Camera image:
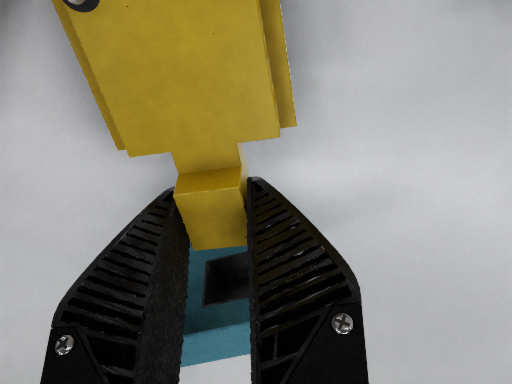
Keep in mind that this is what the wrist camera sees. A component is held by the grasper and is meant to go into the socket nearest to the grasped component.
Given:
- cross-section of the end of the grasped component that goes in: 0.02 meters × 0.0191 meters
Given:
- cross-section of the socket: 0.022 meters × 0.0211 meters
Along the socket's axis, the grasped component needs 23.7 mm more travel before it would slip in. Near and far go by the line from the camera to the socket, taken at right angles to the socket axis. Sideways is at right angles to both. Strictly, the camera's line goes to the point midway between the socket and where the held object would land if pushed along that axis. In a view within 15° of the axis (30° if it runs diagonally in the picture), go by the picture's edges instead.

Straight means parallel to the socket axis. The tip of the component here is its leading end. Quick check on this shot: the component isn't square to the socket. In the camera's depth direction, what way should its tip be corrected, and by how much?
Toward the camera, 4°
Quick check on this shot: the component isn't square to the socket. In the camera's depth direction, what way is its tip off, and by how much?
Away from the camera, 4°
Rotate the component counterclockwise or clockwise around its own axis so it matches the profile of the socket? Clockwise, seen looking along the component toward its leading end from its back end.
counterclockwise
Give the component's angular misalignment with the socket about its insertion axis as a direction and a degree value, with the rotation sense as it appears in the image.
clockwise 3 deg
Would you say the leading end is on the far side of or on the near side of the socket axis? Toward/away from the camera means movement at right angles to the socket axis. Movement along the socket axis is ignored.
near side
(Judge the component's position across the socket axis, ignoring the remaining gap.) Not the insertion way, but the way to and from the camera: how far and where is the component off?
2 mm too close to the camera
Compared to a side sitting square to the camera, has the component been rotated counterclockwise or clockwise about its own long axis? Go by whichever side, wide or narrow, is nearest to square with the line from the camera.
clockwise
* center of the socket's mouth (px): (233, 276)
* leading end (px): (226, 227)
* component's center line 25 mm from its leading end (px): (208, 168)
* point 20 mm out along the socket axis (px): (214, 238)
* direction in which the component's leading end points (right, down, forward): [0.17, 0.76, 0.62]
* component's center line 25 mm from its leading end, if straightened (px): (198, 169)
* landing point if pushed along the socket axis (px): (248, 273)
